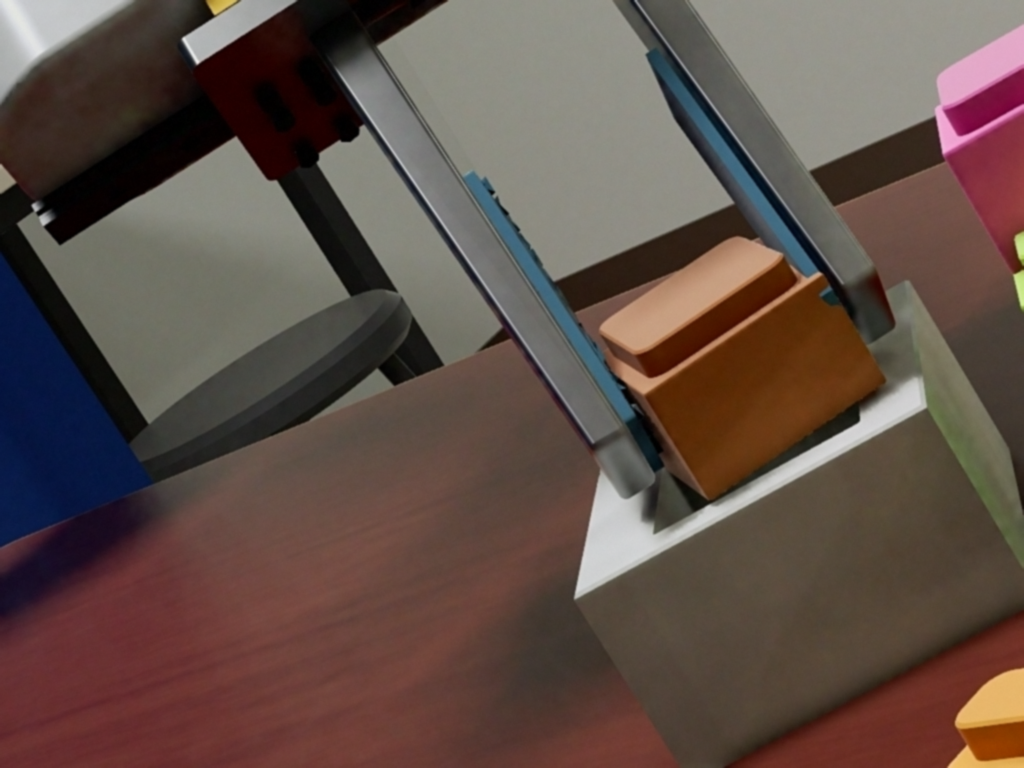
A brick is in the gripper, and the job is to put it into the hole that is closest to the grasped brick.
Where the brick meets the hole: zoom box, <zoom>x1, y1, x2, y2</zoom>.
<zoom>620, 210, 1000, 590</zoom>
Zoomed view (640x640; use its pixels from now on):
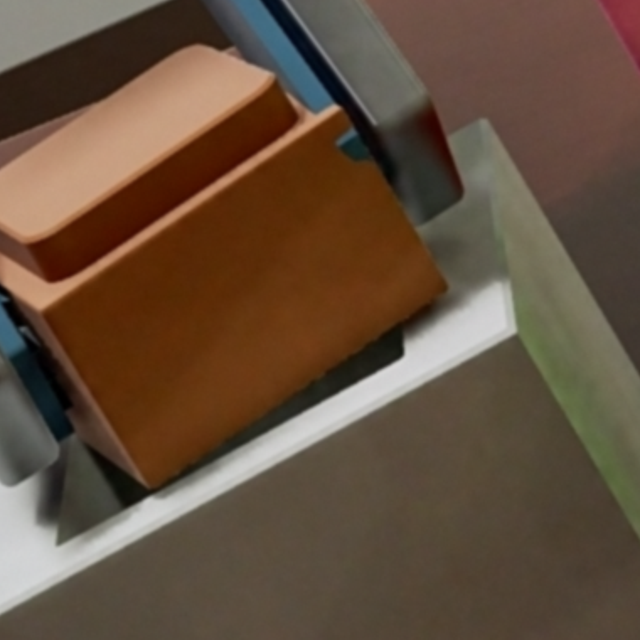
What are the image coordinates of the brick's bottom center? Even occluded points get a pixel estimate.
(248, 357)
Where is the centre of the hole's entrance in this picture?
(231, 393)
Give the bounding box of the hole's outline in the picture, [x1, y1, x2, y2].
[55, 246, 404, 548]
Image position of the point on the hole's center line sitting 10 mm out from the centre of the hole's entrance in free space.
(174, 300)
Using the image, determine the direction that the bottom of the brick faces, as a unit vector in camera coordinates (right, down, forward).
[0.52, 0.82, 0.26]
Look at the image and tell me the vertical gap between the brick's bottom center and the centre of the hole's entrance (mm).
2.1 mm
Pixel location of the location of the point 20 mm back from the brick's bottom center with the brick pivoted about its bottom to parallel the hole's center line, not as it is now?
(134, 170)
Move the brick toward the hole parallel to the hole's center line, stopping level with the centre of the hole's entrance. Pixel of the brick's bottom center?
(259, 376)
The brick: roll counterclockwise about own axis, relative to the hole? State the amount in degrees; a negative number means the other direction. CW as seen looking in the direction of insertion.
18.5
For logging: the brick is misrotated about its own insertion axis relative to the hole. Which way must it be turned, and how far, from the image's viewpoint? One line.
clockwise 18.5 degrees
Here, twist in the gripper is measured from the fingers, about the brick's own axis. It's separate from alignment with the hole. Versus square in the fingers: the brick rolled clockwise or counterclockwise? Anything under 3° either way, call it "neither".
counterclockwise
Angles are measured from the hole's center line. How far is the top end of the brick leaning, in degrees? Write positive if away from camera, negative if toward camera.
-3.7°
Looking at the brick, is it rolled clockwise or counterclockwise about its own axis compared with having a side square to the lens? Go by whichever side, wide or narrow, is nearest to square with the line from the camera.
counterclockwise
